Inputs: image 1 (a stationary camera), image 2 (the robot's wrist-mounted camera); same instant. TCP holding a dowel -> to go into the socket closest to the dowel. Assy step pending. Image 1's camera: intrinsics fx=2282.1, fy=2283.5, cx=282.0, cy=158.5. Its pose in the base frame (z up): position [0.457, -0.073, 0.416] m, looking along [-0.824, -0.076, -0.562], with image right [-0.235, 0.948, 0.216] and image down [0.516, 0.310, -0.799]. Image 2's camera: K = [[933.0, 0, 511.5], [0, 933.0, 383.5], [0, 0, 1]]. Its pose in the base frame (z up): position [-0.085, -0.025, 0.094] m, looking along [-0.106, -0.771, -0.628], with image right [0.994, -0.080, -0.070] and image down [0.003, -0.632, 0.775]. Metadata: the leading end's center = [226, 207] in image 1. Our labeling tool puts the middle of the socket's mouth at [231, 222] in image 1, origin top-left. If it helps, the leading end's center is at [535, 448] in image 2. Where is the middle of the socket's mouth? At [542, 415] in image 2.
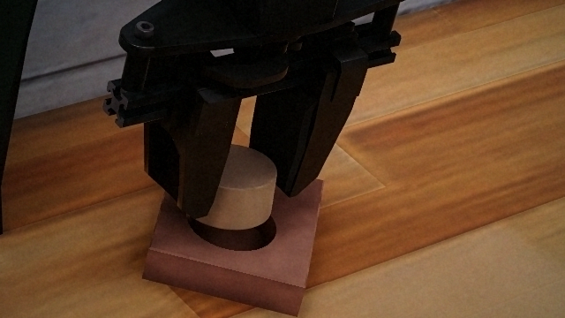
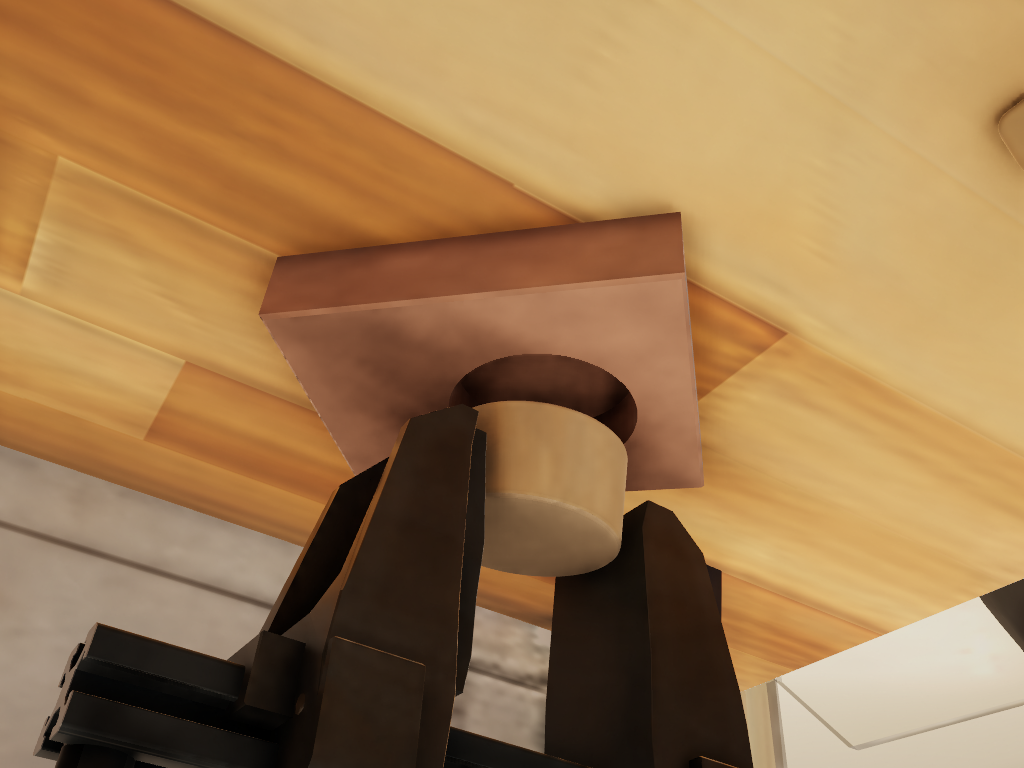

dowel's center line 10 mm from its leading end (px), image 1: [230, 178]
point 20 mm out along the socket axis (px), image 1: [245, 169]
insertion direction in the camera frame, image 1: [-0.22, 0.80, 0.56]
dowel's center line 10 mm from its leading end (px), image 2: [526, 510]
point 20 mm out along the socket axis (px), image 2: [535, 535]
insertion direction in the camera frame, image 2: [0.07, -0.77, 0.63]
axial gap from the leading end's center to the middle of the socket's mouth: 3.9 mm
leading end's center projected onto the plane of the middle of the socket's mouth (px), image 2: [536, 426]
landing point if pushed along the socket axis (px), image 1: [223, 217]
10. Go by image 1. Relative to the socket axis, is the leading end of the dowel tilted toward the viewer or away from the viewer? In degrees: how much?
5° toward
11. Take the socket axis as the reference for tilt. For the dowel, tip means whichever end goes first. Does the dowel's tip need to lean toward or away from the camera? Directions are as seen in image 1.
It needs to lean away from the camera.
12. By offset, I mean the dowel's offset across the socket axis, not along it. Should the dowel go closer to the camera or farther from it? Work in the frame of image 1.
Closer
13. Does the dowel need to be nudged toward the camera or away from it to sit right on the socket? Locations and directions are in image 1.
Toward it
